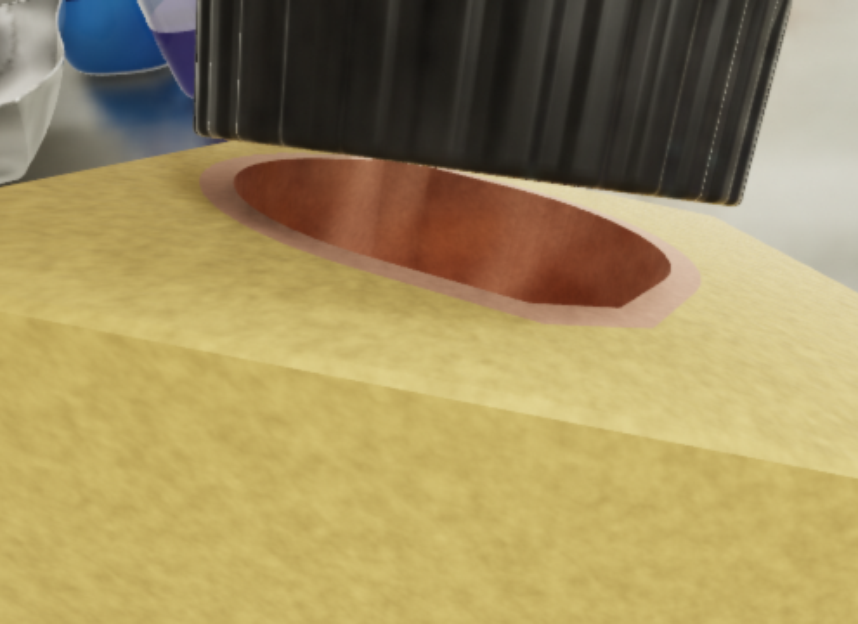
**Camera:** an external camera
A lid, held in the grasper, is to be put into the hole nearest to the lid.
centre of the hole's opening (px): (459, 207)
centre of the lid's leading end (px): (467, 172)
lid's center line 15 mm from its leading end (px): (482, 56)
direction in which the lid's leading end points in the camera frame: [-0.13, 0.96, 0.27]
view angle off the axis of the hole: 78.1 degrees
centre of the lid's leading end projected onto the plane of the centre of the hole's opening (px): (456, 224)
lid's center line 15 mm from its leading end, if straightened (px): (491, 55)
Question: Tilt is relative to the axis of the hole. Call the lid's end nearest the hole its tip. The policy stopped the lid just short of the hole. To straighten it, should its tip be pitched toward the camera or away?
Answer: Its tip should be pitched away from the camera.
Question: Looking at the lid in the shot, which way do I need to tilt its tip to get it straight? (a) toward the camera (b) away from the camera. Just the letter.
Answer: b
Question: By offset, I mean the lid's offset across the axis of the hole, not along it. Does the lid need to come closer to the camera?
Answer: No.
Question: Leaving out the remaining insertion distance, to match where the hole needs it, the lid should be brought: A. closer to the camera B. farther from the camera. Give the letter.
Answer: B
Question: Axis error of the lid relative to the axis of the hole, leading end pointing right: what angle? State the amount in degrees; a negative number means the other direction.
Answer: 4.1
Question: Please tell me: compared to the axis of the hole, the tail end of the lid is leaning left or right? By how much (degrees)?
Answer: left, 4.1 degrees
